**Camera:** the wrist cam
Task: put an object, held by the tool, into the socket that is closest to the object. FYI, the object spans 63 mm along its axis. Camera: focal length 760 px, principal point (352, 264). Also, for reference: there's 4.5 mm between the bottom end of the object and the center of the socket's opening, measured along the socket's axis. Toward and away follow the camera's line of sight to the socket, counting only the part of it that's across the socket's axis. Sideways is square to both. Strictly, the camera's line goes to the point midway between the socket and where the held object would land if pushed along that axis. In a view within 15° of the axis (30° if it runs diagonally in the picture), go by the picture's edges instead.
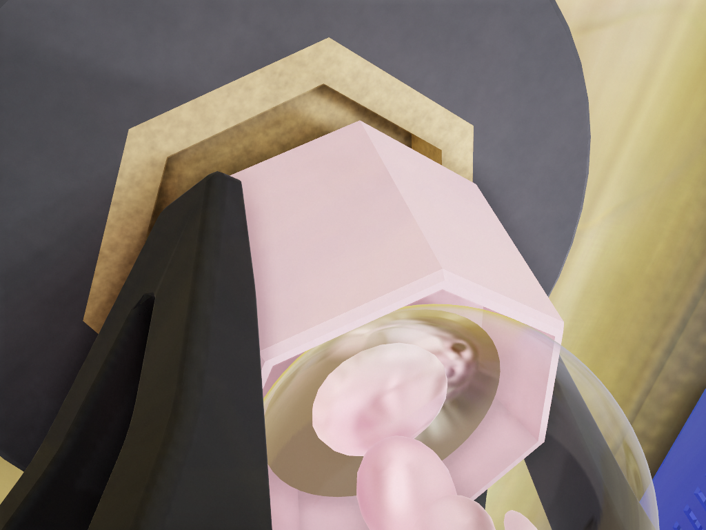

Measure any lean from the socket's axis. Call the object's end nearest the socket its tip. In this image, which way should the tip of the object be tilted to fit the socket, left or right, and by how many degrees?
Left, 6 degrees
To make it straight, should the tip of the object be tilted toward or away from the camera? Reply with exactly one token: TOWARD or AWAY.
AWAY
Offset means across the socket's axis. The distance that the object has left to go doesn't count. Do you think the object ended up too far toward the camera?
No
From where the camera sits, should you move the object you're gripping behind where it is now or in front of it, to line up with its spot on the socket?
In front
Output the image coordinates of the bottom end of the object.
(327, 278)
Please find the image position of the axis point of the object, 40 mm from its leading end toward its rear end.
(441, 494)
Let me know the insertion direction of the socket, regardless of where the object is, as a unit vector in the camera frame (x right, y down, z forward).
[-0.40, -0.48, 0.78]
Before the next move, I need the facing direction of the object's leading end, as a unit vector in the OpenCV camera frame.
[-0.33, -0.57, 0.76]
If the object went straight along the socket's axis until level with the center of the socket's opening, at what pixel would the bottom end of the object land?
(316, 263)
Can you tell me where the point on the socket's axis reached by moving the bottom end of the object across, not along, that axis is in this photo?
(314, 271)
